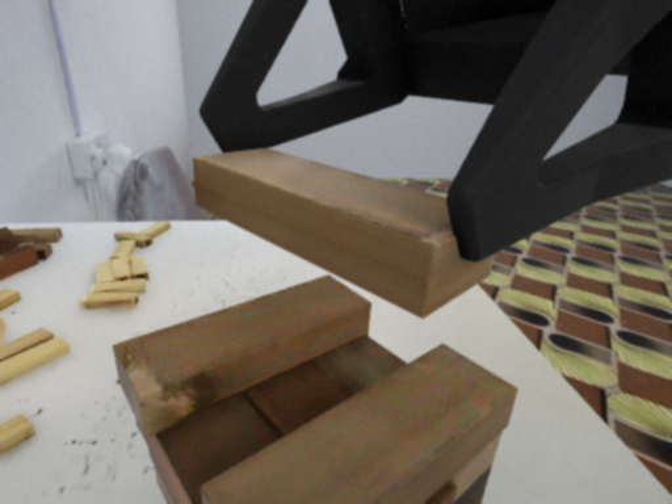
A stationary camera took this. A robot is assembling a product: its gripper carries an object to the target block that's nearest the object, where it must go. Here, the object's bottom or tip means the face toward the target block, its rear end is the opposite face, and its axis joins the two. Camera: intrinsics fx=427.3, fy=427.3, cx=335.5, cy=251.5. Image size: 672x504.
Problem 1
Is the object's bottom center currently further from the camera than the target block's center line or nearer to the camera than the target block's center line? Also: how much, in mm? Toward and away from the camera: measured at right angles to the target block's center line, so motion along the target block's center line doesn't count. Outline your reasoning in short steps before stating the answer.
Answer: Bottom at [320, 236], target block at [311, 404]
Gap along the axis ≈ 46.2 mm
Pushed straight on, it lands at [315, 397]
Its miss has a component of 7.4 px further from the camera
Scale that way ≈ 2.79 px/mm
Offset = 7.4 / 2.79 = 2.7 mm
Final answer: 2.7 mm further

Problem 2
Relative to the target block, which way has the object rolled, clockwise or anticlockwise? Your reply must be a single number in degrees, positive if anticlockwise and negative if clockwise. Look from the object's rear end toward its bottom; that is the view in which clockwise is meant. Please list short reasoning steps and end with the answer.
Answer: Across its bottom, its midline runs from [280, 249] to [354, 224]
Matched to the target block, that would run from [277, 247] to [357, 226]
So it's rolled about 5° anticlockwise
Final answer: 5

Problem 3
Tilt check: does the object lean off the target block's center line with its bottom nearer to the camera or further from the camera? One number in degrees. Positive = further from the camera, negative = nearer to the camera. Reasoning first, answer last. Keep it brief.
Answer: If it were straight, the object would be seen about 68° from end-on
It's seen about 68° from end-on
Its rear end leans 68 - 68 = 0°
Final answer: 0
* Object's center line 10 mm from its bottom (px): [322, 192]
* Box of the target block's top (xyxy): [246, 360, 379, 463]
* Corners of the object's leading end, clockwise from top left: [195, 205], [266, 191], [490, 276], [423, 320]
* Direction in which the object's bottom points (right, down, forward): [-0.05, 0.91, 0.41]
